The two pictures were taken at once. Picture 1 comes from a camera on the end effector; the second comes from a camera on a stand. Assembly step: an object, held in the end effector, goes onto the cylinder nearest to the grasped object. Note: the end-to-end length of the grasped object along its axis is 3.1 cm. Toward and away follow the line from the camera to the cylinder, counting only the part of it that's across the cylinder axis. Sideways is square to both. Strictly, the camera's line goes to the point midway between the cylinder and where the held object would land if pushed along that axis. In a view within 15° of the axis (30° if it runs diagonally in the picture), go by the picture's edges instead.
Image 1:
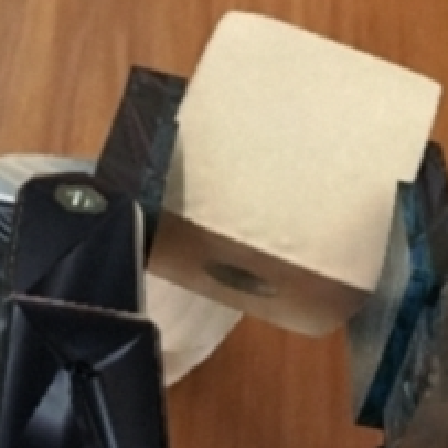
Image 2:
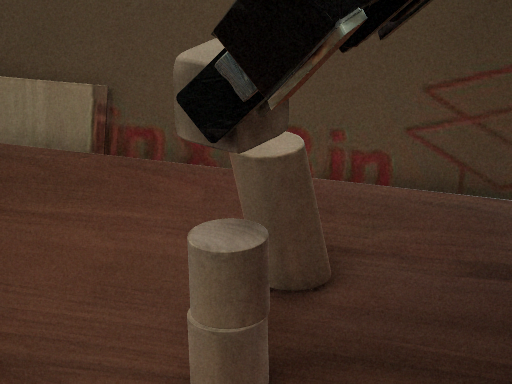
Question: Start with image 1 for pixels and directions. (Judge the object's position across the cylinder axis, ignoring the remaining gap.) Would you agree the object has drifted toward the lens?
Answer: No
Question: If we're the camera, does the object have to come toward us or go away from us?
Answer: toward us
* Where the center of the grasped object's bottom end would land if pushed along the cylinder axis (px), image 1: (224, 269)
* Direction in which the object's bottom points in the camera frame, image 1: [-0.20, 0.49, 0.85]
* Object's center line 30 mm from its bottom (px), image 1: (301, 139)
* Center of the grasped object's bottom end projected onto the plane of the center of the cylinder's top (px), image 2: (235, 224)
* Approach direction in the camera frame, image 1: [-0.18, 0.49, 0.85]
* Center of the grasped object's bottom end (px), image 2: (231, 135)
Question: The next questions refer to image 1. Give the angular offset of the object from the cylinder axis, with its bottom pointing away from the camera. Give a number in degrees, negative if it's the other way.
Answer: 0
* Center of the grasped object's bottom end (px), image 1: (257, 212)
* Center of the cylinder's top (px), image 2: (227, 234)
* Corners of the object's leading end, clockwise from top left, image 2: (173, 139), (226, 115), (290, 131), (238, 155)
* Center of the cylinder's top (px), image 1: (170, 268)
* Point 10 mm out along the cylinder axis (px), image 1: (175, 253)
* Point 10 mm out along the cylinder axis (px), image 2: (226, 208)
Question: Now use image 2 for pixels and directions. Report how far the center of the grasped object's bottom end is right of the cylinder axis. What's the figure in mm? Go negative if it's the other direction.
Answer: 3
